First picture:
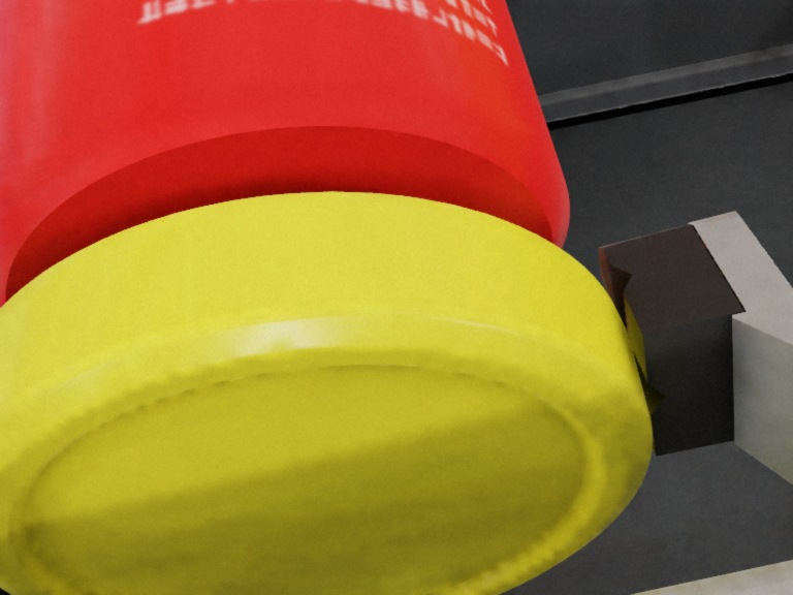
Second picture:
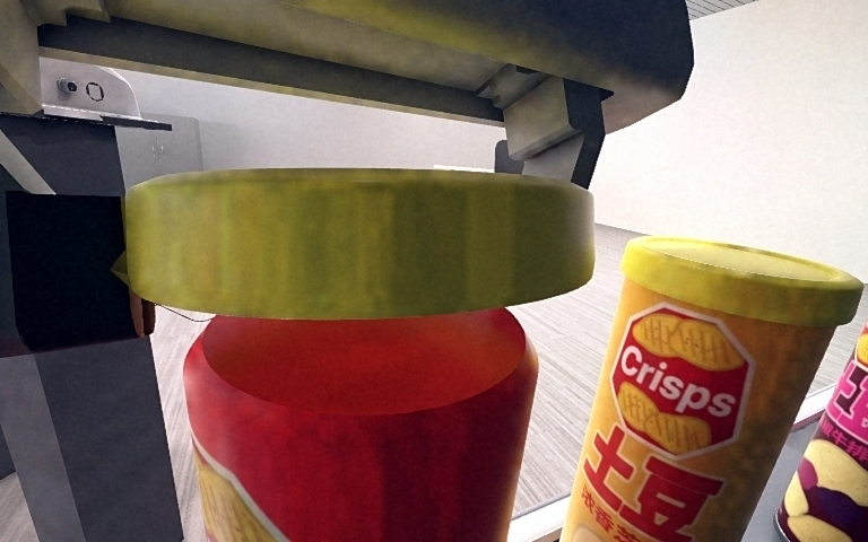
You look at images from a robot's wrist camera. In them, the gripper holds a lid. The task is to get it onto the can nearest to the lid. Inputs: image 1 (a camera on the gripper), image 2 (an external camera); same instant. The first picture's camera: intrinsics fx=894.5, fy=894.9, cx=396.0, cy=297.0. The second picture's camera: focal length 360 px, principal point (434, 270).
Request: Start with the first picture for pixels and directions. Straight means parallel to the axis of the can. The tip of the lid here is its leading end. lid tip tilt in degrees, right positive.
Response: 2

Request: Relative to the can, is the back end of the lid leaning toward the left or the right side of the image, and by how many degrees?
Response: Toward the left side, 2 degrees

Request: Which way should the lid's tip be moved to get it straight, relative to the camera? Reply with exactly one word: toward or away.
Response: toward

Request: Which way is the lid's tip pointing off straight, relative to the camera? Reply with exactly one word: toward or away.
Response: away

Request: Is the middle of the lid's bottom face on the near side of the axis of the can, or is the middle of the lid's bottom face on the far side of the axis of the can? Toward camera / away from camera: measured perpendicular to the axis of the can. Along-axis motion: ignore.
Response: Far side

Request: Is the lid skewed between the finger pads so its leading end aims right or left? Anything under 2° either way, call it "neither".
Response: neither
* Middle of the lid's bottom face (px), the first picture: (310, 421)
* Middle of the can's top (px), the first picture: (293, 306)
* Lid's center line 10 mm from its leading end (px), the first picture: (317, 502)
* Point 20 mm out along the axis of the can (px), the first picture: (314, 470)
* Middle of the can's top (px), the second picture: (376, 315)
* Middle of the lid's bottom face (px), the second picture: (382, 263)
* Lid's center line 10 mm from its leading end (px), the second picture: (381, 208)
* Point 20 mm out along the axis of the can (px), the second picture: (379, 219)
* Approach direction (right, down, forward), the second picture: [-0.08, 0.95, 0.29]
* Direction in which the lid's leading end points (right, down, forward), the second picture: [0.00, 0.99, 0.16]
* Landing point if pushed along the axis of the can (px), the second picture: (380, 324)
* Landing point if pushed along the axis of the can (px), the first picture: (297, 324)

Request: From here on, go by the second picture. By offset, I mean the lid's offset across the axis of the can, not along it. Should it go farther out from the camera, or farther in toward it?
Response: Farther out from the camera, 4.3 mm.

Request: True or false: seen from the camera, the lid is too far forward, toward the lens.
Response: True
